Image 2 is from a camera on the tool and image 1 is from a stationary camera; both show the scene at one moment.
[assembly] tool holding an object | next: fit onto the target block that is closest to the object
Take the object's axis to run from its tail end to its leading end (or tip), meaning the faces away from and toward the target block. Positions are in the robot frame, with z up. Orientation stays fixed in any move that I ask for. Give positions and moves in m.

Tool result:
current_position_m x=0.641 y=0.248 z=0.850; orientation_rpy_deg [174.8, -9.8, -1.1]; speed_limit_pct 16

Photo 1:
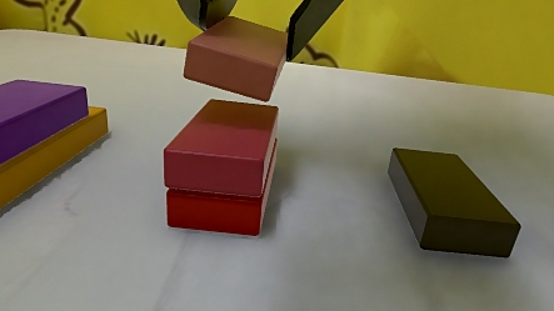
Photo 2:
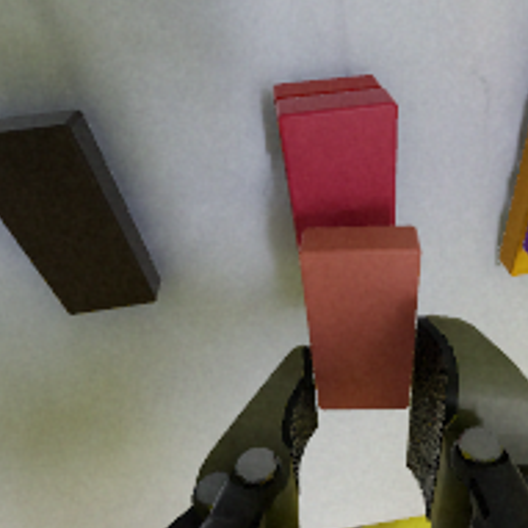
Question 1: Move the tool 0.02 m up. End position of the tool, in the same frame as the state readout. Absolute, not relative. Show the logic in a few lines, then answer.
Now at x=0.641 y=0.248 z=0.850
Move by x=0.000 y=0.000 z=0.020
x: 0.641 + 0.000 = 0.641
y: 0.248 + 0.000 = 0.248
z: 0.850 + 0.020 = 0.870
Answer: x=0.641 y=0.248 z=0.870
